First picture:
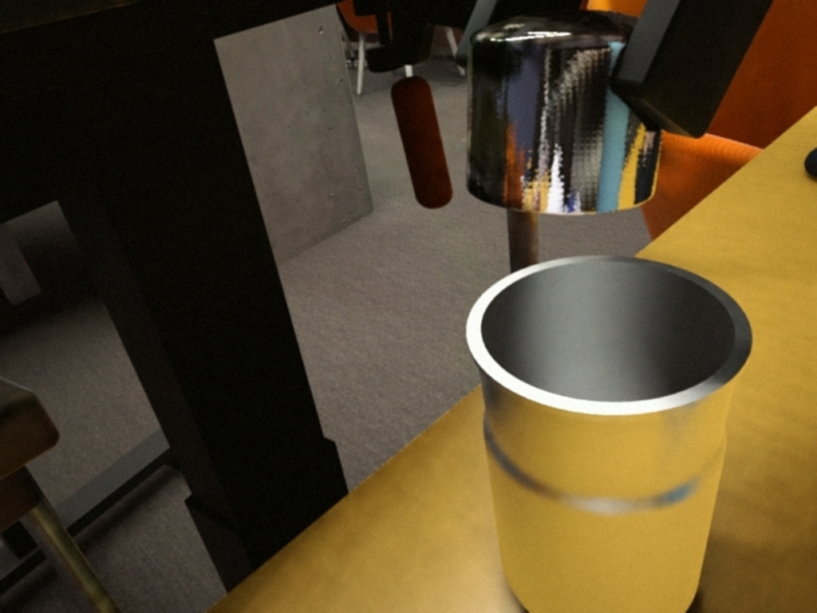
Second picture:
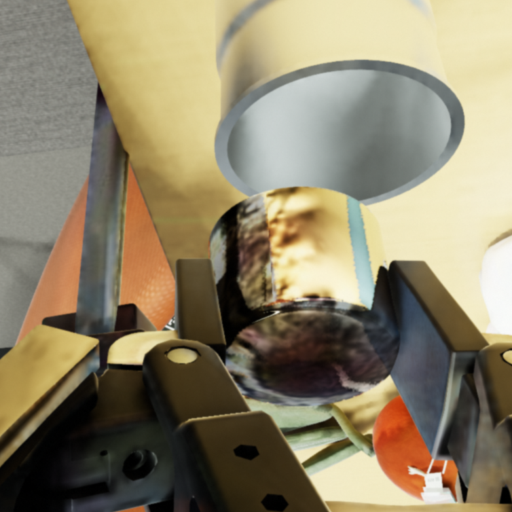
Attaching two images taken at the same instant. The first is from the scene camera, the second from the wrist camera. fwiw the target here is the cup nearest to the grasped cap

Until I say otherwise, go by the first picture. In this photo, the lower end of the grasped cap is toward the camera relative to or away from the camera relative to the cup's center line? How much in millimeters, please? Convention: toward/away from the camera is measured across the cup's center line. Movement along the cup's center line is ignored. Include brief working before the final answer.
The first picture: leading end at [557, 188], cup at [600, 324]
The second picture: leading end at [294, 243], cup at [336, 141]
Let g be the gap along the axis, d the offset away from the first picture's camera, and s the offset to the right in the first picture
s ≈ -8.9 mm
In the first picture it looks 27.7 mm out along the axis: 0.82 g + 0.58 d + 0.02 s = 27.7
In the second picture it looks 20.6 mm out along the axis: 0.8 g - 0.53 d - 0.29 s = 20.6
Solving: g = 28.1 mm, d = 8.4 mm
So: 8.4 mm away
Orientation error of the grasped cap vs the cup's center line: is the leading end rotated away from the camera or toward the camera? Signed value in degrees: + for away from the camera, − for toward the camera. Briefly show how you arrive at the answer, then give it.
If it were straight, the grasped cap would be seen about 67° from end-on
It's seen about 75° from end-on
Its tail end leans 75 - 67 = 8° away from the camera, so its leading end points toward the camera
So: -8
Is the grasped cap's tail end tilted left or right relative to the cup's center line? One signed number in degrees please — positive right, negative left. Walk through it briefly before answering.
Leading end at [557, 188]
30 mm back along its center line: [570, 30]
If it were straight, that would be at [555, 34]
The difference has a component of 14.9 px right
At about 5.64 px/mm, that's 14.9 / 5.64 = 2.6 mm
Its tail end leans asin(2.6 / 30) = 5° that way, so its leading end points left
So: 5
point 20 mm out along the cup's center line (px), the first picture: [603, 242]
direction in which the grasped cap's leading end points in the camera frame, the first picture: [0.02, 0.90, 0.43]
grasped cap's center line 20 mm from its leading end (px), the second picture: [300, 318]
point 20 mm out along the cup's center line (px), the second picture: [346, 212]
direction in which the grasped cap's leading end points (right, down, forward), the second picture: [0.05, -0.74, 0.67]
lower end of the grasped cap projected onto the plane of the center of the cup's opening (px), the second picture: [284, 141]
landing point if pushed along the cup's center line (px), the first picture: [559, 303]
